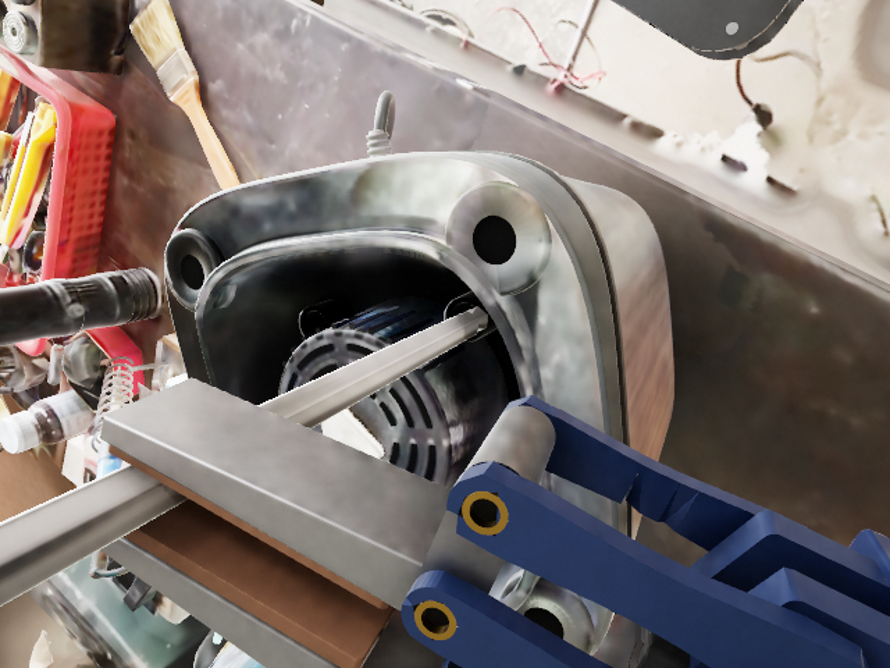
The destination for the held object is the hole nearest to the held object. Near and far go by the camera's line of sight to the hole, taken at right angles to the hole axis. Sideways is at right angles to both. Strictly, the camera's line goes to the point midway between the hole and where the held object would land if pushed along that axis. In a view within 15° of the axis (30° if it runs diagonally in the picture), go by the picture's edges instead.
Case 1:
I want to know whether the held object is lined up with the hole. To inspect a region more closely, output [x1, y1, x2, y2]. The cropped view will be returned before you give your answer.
[400, 240, 540, 380]
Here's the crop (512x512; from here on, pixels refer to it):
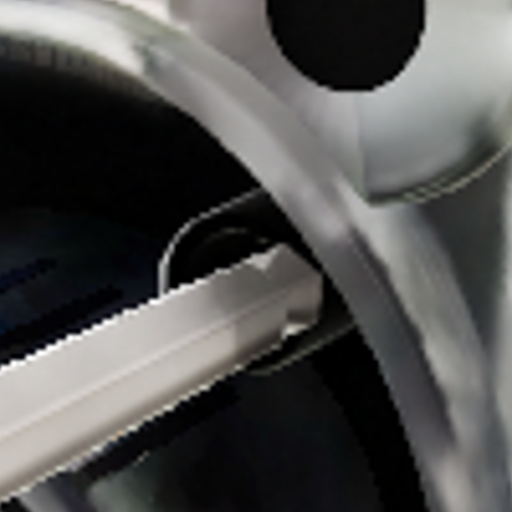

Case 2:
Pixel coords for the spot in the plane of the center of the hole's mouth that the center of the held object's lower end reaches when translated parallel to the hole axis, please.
(298, 283)

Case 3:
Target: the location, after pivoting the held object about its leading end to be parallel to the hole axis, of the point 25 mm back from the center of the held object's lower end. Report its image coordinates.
(186, 340)

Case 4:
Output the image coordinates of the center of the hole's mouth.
(235, 294)

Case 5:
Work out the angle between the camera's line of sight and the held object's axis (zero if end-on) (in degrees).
22°

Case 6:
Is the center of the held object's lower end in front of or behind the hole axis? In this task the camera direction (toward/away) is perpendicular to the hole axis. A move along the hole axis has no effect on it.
in front

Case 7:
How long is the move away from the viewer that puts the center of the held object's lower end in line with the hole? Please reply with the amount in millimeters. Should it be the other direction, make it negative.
+8.1

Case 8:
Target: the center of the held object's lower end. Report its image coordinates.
(291, 286)

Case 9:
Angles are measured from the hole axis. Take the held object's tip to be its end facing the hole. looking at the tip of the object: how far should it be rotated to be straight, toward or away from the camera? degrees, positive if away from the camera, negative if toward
-8°

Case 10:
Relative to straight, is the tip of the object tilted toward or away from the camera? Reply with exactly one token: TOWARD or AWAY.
AWAY

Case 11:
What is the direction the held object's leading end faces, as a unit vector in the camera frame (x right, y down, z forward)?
[0.38, -0.19, 0.91]

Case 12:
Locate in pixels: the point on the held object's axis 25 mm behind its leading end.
(212, 326)
